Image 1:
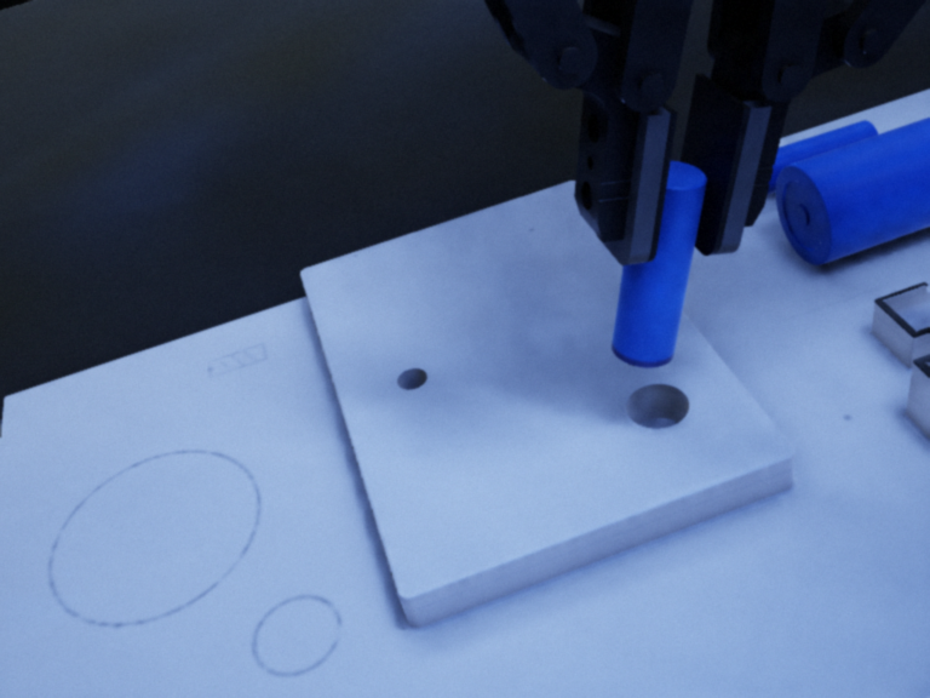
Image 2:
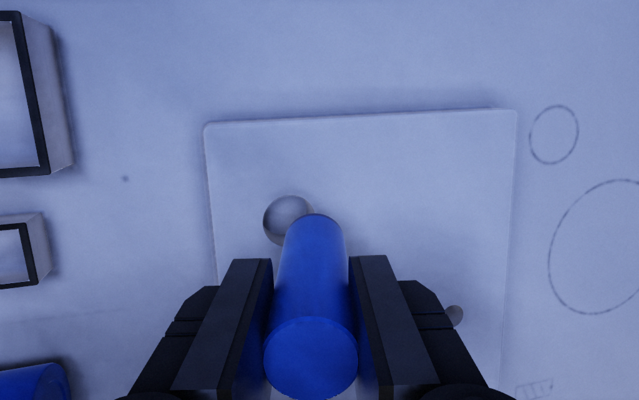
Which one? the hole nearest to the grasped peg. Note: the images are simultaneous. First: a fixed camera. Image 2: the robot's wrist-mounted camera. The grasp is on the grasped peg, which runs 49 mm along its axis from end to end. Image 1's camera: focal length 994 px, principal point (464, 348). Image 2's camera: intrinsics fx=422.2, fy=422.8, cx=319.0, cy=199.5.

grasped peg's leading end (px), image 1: (642, 351)
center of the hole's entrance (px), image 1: (657, 405)
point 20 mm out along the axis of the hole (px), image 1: (653, 351)
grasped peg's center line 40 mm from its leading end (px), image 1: (665, 210)
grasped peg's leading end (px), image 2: (314, 241)
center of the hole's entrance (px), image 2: (289, 221)
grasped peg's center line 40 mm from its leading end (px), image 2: (312, 327)
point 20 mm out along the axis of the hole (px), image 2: (302, 241)
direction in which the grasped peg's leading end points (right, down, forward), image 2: [0.00, -0.29, 0.96]
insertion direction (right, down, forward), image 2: [-0.24, -0.22, 0.94]
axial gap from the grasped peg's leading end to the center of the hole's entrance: 21 mm
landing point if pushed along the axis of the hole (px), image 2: (298, 220)
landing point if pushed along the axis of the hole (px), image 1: (647, 409)
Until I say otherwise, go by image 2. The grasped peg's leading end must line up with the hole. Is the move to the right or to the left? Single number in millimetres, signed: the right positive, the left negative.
-3
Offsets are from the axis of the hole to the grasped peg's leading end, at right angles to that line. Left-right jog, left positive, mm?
3 mm
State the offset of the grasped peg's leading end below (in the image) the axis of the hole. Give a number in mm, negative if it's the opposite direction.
0
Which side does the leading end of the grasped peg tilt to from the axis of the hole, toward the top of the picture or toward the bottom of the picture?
up
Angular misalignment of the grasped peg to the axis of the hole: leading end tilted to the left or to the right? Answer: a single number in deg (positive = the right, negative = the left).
14
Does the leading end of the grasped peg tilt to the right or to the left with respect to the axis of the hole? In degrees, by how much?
right, 14 degrees
